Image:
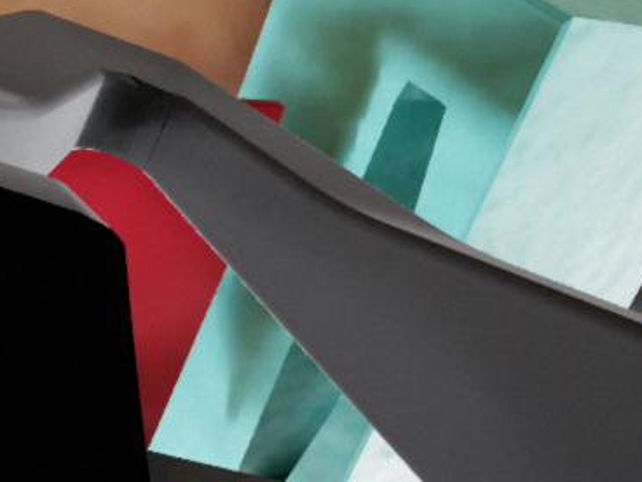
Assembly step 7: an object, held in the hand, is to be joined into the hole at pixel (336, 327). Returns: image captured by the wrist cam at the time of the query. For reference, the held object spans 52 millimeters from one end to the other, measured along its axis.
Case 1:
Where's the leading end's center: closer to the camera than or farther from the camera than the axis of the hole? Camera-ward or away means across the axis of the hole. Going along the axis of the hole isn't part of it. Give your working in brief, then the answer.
Leading end at [209, 307], hole at [336, 327]
Gap along the axis ≈ 9.2 mm
Pushed straight in, it lands at [286, 299]
Its miss has a component of 45.3 px farther from the camera
Scale that way ≈ 7.12 px/mm
Offset = 45.3 / 7.12 = 6.4 mm
=> farther
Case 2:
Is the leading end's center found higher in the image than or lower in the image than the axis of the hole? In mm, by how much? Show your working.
Leading end at [209, 307], hole at [336, 327]
Gap along the axis ≈ 9.2 mm
Pushed straight in, it lands at [286, 299]
Its miss has a component of 33.7 px up in the image
Scale that way ≈ 10.85 px/mm
Offset = 33.7 / 10.85 = 3.1 mm
=> higher, 3.1 mm
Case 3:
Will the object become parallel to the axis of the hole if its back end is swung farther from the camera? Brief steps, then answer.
If it were straight, the object would be seen about 54° from end-on
It's seen about 65° from end-on
Its back end leans 65 - 54 = 11° farther from the camera, so its leading end points closer to the camera
=> no
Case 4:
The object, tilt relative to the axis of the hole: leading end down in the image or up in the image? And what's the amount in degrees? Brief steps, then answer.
Leading end at [209, 307]
10 mm back along its center line: [106, 292]
If it were straight, that would be at [115, 316]
The difference has a component of 25.6 px up in the image
At about 11.72 px/mm, that's 25.6 / 11.72 = 2.2 mm
Its back end leans asin(2.2 / 10) = 13° that way, so its leading end points down in the image
=> down, 13°
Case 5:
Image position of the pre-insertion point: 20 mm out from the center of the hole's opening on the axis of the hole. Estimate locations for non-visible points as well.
[152, 351]
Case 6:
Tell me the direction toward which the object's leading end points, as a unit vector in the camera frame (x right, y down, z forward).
[0.89, 0.19, 0.41]
